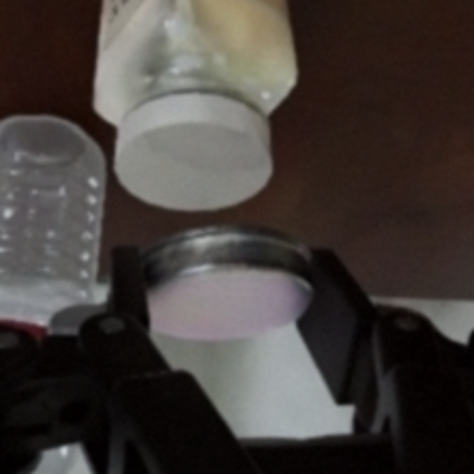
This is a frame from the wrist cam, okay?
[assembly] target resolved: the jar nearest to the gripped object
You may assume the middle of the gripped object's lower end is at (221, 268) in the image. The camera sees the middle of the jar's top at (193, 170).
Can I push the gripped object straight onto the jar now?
No. Tilt the gripped object's rear end 3 deg left, pivoting on its leading end. Shift the gripped object 6.7 mm left and 10.7 mm to the near side. Then guide it straight on.
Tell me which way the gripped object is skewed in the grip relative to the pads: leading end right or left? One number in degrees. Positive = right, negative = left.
1
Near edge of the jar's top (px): (191, 121)
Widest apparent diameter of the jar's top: 157 px
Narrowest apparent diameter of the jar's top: 88 px
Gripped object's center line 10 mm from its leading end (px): (224, 307)
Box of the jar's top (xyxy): [115, 122, 271, 210]
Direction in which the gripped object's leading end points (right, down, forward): [0.03, -0.85, 0.52]
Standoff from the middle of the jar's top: 21.4 mm
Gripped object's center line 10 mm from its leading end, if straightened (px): (221, 307)
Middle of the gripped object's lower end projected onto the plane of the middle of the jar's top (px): (220, 193)
